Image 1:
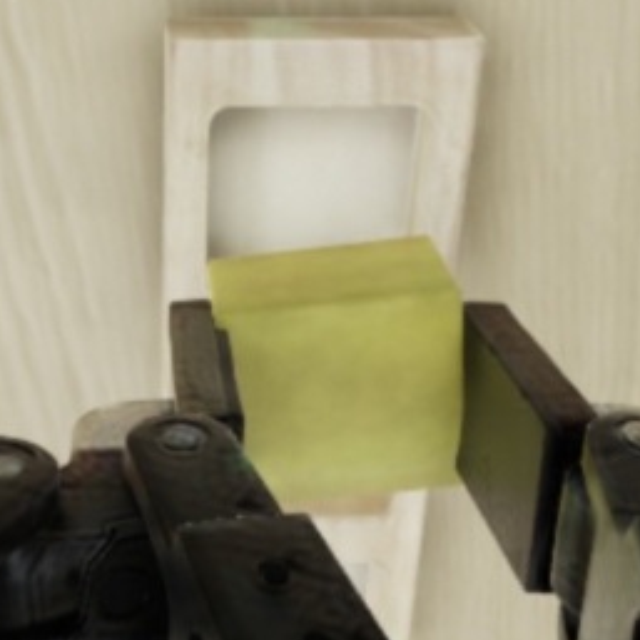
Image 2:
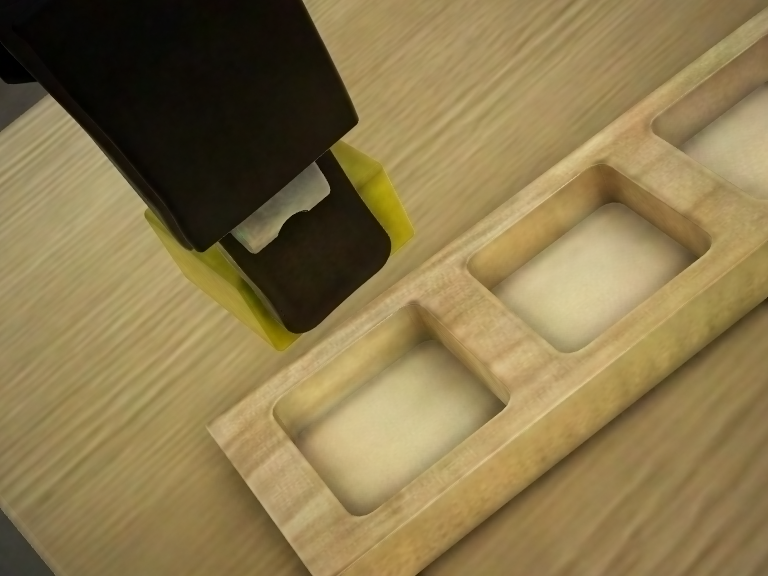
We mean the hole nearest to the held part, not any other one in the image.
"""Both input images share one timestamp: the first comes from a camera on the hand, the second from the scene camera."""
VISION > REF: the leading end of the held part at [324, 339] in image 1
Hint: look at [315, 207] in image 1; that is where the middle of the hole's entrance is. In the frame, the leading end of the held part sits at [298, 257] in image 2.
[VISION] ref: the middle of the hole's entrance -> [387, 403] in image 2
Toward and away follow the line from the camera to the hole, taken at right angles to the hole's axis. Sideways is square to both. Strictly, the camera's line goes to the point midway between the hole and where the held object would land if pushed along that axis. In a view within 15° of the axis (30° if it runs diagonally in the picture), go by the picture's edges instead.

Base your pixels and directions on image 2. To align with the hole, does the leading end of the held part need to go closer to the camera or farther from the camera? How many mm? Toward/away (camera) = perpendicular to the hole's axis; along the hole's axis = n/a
7 mm farther

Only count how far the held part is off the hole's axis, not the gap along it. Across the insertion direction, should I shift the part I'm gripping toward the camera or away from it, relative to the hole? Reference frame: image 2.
I should shift it away from the camera.

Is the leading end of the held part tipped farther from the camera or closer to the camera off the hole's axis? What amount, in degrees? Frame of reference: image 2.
1° farther

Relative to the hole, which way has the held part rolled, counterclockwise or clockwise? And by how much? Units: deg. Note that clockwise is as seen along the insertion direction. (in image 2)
8° counterclockwise

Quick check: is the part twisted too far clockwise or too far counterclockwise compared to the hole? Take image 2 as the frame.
counterclockwise

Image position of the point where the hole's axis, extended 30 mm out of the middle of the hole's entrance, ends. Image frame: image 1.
[348, 284]

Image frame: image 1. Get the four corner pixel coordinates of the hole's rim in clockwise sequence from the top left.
[209, 106], [438, 105], [414, 300], [202, 301]

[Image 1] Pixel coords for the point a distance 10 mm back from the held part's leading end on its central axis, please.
[335, 376]

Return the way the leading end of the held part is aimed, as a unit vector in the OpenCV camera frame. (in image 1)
[0.02, -0.42, 0.91]

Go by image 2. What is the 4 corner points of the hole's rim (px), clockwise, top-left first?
[265, 407], [414, 297], [520, 399], [356, 523]

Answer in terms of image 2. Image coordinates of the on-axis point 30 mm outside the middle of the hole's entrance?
[328, 305]

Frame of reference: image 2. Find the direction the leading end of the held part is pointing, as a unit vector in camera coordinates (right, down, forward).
[0.35, 0.65, 0.68]

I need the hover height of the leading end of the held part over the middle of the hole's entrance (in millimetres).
49

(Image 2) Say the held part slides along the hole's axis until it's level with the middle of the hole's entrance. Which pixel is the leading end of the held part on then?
[400, 427]

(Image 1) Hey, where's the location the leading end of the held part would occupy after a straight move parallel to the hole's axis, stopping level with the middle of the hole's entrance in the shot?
[275, 200]

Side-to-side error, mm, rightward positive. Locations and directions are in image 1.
-6 mm

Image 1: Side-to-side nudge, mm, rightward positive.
6 mm
